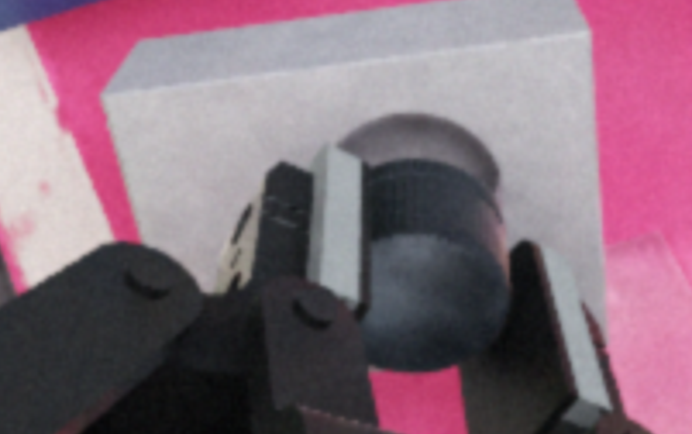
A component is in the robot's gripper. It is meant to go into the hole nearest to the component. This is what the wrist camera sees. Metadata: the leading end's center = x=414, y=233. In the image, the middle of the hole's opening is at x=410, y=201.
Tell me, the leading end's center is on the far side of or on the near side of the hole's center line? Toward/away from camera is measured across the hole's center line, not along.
near side
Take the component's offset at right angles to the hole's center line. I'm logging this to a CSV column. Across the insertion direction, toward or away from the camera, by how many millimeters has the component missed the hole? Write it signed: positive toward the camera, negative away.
3.9
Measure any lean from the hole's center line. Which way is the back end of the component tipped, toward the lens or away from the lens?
Away from the lens
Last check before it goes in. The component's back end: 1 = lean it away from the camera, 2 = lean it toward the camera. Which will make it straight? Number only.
2
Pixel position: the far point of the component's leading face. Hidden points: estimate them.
x=415, y=302
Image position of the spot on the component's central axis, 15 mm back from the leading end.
x=415, y=295
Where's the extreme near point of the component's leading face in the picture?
x=413, y=155
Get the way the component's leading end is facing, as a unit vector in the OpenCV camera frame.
[-0.01, -0.63, 0.78]
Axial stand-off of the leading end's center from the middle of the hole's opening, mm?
20.2 mm
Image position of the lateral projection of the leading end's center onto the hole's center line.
x=411, y=255
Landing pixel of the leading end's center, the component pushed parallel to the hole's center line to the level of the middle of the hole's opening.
x=413, y=180
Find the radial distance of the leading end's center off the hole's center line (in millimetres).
4.0 mm
